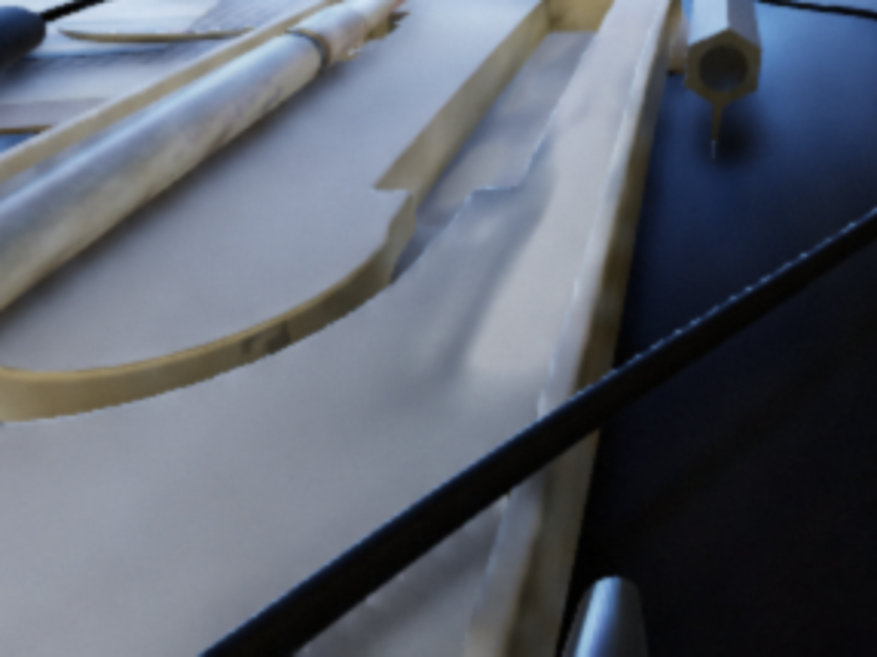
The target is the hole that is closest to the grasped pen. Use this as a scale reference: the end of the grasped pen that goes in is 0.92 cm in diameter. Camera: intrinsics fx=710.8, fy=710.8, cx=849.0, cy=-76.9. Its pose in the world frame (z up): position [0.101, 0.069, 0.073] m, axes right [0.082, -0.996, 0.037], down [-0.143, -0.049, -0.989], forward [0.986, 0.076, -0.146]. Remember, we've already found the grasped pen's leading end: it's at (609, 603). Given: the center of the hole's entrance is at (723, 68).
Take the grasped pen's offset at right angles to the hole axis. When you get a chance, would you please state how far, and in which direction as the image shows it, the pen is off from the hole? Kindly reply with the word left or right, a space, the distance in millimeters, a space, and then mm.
left 8.2 mm

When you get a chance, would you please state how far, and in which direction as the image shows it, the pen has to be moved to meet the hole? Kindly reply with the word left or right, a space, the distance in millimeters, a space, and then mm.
right 8.2 mm

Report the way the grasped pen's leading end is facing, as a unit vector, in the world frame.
[0.95, 0.30, -0.05]
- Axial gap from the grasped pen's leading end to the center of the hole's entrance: 95.4 mm

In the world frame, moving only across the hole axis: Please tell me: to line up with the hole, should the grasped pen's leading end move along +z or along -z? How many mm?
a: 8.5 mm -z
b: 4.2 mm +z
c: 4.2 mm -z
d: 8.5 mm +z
b
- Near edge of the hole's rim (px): (724, 44)
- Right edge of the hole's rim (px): (747, 68)
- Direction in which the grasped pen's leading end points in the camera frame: [-0.22, -0.10, 0.97]

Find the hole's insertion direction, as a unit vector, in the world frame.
[0.97, 0.26, 0.00]
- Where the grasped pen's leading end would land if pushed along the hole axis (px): (680, 89)

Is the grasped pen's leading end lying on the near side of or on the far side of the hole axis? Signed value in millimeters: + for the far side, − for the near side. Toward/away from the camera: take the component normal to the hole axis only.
4.6
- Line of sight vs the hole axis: 20 degrees

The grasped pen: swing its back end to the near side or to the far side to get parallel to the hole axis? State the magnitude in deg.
Unclear from this view: probably between 3 degrees to the near side and 43 degrees to the far side. A closer look or another angle would help.

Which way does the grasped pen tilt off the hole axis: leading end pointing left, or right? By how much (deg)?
Unclear from this view: probably between 41 degrees left and 5 degrees right. I'd look again from closer, or from another side.
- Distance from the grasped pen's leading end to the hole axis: 9.4 mm
